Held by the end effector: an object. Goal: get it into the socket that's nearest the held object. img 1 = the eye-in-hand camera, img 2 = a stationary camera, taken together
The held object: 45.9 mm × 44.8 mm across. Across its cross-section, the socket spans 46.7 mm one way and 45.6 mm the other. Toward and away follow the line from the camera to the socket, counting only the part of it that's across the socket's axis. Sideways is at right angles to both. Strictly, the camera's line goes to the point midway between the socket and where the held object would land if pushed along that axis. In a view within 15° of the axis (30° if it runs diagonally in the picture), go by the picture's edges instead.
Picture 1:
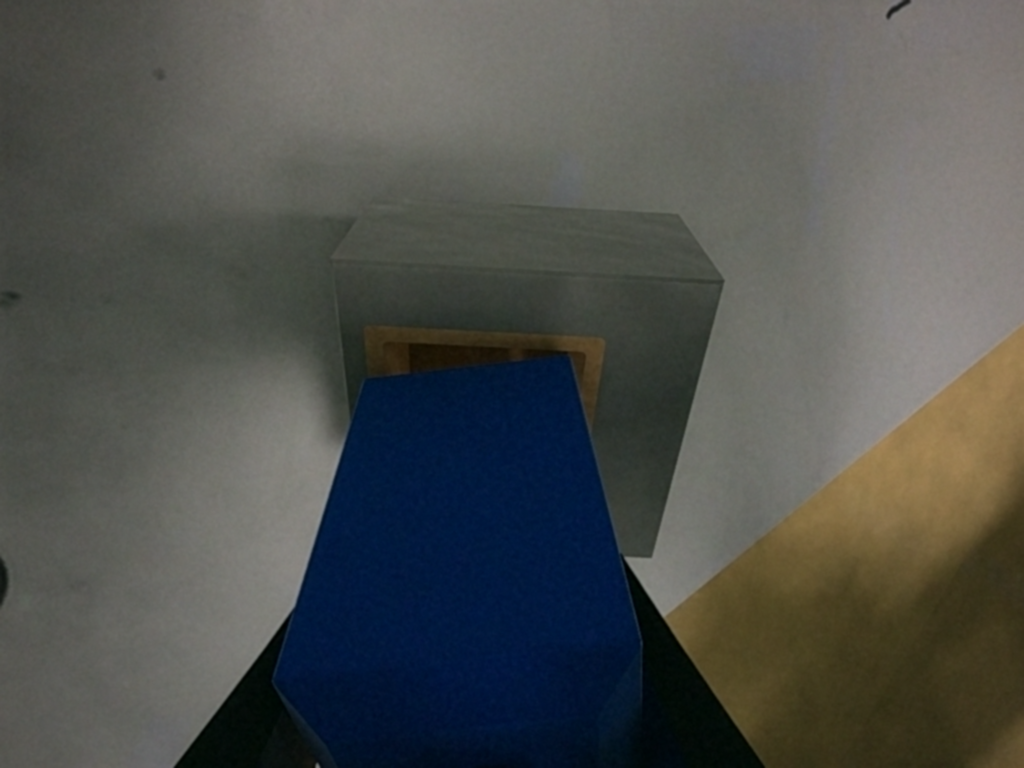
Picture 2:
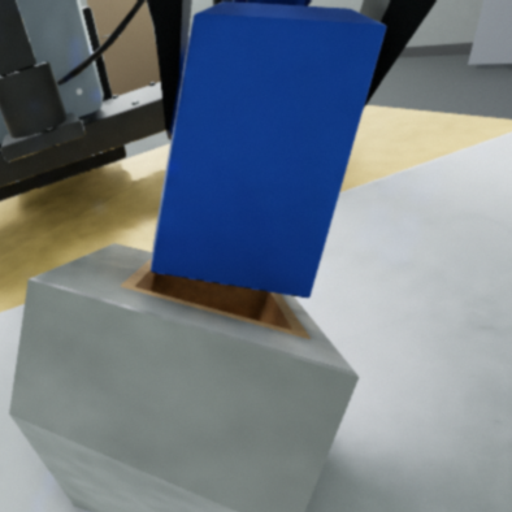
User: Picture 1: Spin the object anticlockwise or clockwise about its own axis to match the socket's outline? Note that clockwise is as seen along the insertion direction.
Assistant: clockwise
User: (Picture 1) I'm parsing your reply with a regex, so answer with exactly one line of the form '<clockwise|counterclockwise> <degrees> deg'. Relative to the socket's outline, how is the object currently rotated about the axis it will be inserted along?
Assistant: counterclockwise 9 deg
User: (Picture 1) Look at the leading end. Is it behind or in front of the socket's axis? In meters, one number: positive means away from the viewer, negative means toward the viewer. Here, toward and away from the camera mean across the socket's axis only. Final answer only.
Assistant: 0.000
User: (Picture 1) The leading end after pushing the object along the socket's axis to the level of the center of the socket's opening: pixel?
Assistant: [481, 426]
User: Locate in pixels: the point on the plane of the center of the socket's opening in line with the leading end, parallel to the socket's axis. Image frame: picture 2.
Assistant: [210, 289]
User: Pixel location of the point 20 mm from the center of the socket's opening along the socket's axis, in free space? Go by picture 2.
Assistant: [224, 235]
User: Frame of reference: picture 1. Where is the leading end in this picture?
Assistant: [480, 446]
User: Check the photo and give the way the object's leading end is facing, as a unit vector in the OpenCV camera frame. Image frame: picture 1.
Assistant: [-0.04, -0.54, 0.84]
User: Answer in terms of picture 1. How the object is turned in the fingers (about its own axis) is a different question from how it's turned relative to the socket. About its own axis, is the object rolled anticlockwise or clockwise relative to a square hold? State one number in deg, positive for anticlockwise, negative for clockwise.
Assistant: +9
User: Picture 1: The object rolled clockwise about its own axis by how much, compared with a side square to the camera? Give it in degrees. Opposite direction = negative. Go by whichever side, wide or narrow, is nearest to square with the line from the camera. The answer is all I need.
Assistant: -8
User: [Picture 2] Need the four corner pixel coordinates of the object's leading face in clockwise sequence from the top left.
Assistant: [152, 247], [263, 265], [311, 299], [150, 272]
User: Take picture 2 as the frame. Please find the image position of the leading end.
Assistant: [215, 268]
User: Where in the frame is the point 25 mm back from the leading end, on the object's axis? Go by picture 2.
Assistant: [230, 197]
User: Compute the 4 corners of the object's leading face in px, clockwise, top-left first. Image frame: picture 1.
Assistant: [361, 377], [570, 353], [580, 504], [403, 524]
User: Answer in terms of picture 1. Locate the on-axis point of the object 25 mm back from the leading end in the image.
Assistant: [480, 522]
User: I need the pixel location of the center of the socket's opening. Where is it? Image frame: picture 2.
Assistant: [209, 288]
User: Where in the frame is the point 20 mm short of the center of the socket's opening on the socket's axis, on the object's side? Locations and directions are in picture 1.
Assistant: [477, 481]
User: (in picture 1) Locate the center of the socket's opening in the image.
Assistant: [482, 426]
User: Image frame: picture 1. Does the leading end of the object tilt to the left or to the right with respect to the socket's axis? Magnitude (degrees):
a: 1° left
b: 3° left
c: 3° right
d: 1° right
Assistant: b
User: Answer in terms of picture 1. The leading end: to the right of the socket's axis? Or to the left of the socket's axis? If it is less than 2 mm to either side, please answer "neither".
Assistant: neither
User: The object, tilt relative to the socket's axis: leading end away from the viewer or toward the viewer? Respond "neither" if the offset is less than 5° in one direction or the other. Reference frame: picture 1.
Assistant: neither
